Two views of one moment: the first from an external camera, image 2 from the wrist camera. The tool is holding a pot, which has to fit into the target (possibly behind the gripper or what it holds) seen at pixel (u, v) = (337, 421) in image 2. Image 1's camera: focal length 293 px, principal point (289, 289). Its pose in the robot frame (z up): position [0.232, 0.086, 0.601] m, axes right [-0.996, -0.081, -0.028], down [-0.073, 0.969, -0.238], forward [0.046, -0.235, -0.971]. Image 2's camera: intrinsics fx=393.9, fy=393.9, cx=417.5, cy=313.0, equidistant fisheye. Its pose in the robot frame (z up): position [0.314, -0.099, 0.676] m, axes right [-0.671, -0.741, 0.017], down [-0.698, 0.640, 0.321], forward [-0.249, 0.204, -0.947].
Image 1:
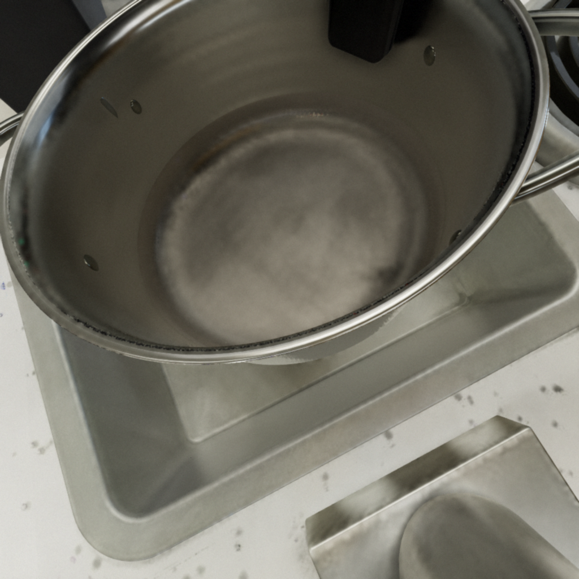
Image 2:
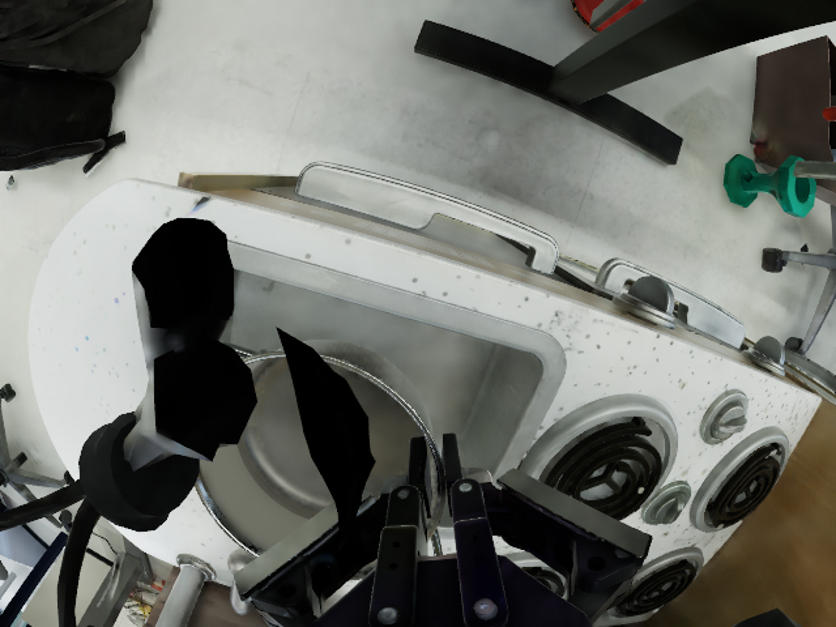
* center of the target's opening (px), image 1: (288, 241)
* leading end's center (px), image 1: (285, 226)
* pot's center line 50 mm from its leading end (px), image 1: (247, 128)
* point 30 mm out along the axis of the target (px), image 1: (285, 210)
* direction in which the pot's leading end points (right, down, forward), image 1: [0.19, 0.34, 0.92]
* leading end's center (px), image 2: (333, 432)
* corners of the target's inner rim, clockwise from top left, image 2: (187, 254), (551, 357), (461, 531), (180, 456)
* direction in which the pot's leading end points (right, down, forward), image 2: [0.03, -0.13, 0.99]
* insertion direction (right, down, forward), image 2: [-0.02, -0.32, 0.95]
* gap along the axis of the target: 14 mm
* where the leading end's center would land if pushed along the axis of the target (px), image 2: (337, 419)
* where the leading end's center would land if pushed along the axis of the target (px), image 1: (286, 239)
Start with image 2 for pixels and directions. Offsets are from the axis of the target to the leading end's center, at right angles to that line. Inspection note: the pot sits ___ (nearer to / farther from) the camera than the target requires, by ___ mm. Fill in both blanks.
Nearer to, 1 mm
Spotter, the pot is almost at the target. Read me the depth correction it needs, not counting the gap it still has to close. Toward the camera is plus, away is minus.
-1 mm
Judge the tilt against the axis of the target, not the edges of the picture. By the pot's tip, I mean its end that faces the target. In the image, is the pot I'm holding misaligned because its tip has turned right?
Yes
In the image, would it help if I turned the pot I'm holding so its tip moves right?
No
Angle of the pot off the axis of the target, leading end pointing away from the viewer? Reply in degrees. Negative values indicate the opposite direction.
10
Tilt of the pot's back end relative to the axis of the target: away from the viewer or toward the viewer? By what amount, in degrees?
toward, 10 degrees
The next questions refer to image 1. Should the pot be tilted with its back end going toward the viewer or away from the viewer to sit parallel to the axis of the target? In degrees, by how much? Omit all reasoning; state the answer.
toward, 7 degrees
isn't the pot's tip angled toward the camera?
yes
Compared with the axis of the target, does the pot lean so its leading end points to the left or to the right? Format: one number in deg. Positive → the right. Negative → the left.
9
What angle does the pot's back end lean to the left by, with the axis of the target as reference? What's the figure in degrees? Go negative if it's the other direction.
9
